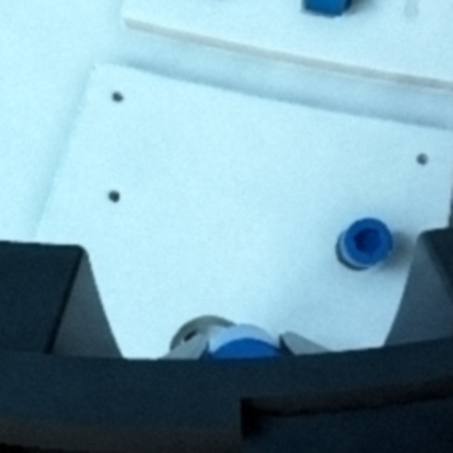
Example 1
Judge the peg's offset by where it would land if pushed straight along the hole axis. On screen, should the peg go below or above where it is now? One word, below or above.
below

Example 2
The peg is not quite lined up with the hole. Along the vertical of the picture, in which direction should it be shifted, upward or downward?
Downward

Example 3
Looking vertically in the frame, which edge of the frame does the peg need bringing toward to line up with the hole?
The bottom edge

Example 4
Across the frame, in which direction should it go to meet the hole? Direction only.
left

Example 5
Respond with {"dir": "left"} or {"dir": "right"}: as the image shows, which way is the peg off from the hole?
{"dir": "right"}
